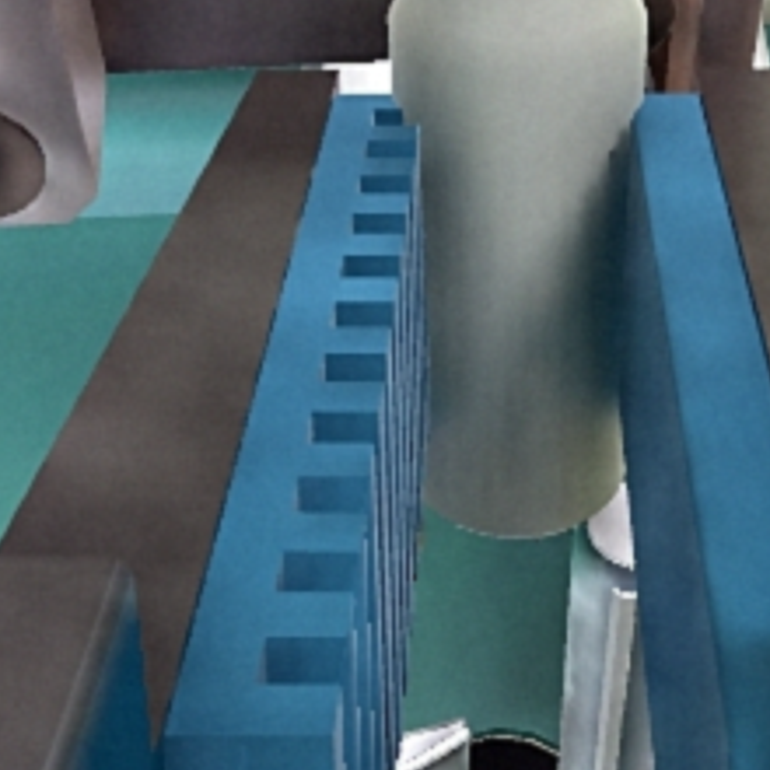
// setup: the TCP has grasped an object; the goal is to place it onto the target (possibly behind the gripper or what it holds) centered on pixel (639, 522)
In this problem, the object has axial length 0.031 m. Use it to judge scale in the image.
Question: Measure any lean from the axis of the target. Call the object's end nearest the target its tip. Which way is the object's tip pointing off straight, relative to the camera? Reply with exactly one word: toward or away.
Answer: toward
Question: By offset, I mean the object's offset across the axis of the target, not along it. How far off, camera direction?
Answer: 5 mm too close to the camera.
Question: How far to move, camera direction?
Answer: 5 mm away from the camera.
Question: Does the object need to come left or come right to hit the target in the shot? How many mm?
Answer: Right, 7 mm
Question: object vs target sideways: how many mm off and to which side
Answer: 7 mm, left
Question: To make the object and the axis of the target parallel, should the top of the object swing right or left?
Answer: Right
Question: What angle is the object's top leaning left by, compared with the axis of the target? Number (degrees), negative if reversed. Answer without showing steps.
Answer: 2
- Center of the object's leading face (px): x=516, y=469
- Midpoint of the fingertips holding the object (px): x=516, y=253
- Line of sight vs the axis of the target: 34 deg
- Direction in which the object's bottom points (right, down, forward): [0.00, 0.76, 0.65]
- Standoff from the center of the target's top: 12 mm
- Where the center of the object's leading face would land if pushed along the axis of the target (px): x=514, y=588
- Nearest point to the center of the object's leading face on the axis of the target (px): x=653, y=400
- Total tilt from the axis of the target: 14 deg
